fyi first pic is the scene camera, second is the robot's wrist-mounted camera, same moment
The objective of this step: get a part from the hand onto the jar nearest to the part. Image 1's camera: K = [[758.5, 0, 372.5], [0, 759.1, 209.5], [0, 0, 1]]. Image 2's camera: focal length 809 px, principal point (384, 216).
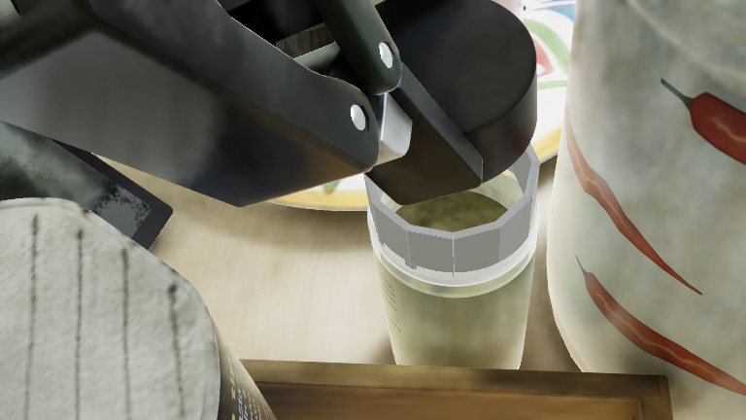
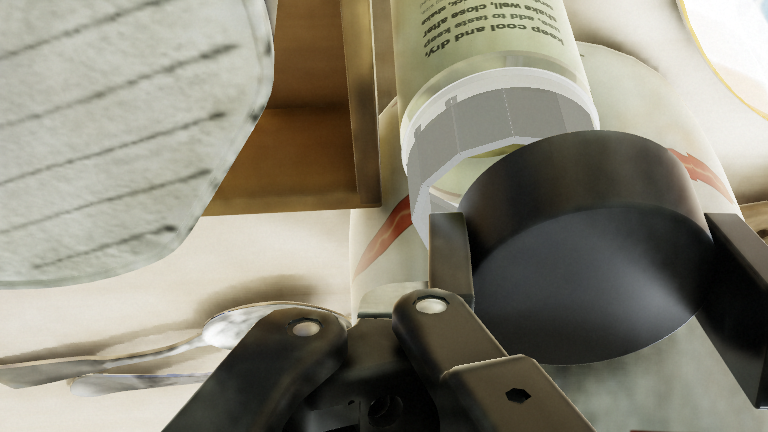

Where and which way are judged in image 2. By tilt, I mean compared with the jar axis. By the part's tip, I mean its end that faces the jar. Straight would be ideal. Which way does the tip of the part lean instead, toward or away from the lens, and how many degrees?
Away from the lens, 3°
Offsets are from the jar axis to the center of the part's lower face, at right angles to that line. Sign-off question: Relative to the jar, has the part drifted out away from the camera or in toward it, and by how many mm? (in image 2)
In toward the camera, 1.0 mm
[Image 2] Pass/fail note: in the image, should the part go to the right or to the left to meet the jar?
To the left
